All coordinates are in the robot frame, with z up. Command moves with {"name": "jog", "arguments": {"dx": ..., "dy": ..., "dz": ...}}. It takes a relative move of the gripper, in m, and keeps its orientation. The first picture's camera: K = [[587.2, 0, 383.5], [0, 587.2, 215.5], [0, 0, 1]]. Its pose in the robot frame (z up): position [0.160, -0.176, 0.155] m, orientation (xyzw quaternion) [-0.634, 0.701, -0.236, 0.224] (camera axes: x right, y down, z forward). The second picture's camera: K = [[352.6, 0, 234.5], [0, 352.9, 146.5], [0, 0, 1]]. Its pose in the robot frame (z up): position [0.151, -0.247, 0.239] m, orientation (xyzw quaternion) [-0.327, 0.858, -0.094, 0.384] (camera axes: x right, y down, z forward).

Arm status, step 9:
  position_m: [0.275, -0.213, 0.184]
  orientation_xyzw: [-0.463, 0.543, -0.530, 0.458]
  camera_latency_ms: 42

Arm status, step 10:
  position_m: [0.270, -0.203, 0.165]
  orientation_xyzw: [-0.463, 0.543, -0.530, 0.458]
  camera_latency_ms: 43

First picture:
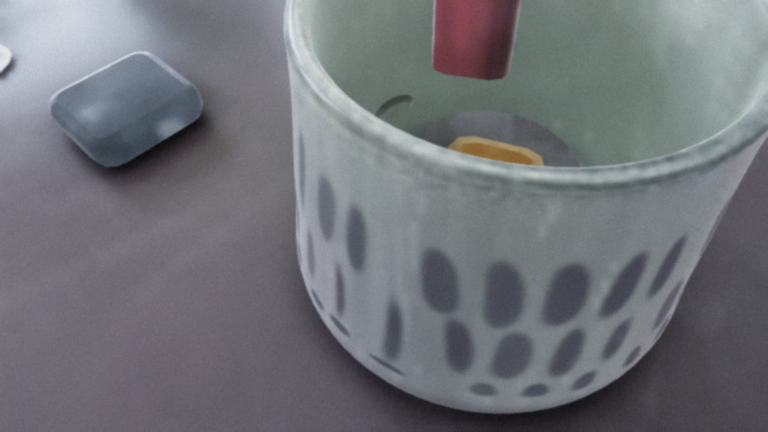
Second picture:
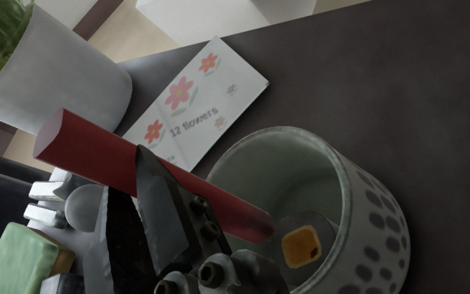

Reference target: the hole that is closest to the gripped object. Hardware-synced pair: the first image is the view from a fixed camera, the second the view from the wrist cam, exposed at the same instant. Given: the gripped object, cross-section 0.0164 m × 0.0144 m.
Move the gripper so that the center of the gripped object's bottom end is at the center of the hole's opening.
{"name": "jog", "arguments": {"dx": -0.012, "dy": -0.005, "dz": -0.025}}
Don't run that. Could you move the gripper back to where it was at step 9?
{"name": "jog", "arguments": {"dx": 0.005, "dy": -0.010, "dz": 0.019}}
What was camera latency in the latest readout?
43 ms
